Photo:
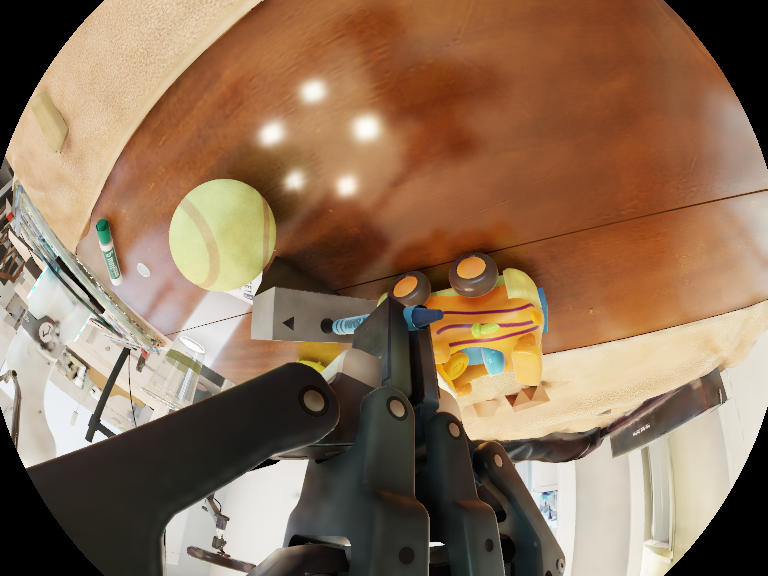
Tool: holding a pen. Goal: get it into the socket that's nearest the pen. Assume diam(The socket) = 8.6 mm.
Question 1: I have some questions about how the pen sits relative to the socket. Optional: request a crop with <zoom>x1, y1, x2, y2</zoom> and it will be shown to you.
<zoom>280, 280, 380, 380</zoom>
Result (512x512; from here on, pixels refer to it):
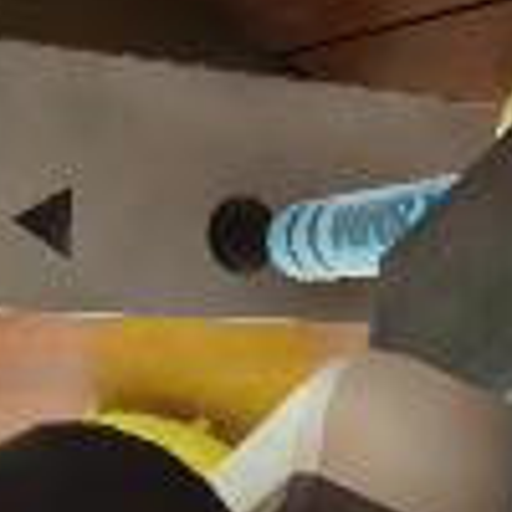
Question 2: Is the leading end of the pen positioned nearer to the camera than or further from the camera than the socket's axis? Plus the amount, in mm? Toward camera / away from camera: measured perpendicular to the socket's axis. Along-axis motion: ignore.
further, 4.6 mm
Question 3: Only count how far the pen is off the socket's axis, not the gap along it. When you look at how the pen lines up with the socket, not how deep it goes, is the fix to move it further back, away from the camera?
No
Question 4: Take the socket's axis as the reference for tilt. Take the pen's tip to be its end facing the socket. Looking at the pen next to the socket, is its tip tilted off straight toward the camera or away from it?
Its tip is tilted off away from the camera.
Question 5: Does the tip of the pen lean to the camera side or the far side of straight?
It leans to the far side, by 11°.
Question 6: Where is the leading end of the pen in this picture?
x=297, y=241
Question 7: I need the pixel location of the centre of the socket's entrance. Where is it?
x=242, y=235
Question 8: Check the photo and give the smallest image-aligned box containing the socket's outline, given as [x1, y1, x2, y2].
[207, 194, 277, 275]
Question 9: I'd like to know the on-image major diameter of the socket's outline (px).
82 px
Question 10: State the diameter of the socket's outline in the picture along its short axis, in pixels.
70 px
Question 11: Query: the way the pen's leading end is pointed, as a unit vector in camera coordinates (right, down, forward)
[-0.50, 0.17, 0.85]
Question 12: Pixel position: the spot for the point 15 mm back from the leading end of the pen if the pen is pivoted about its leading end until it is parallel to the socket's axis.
x=378, y=235
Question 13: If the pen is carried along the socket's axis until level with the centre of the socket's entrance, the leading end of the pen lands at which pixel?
x=280, y=242
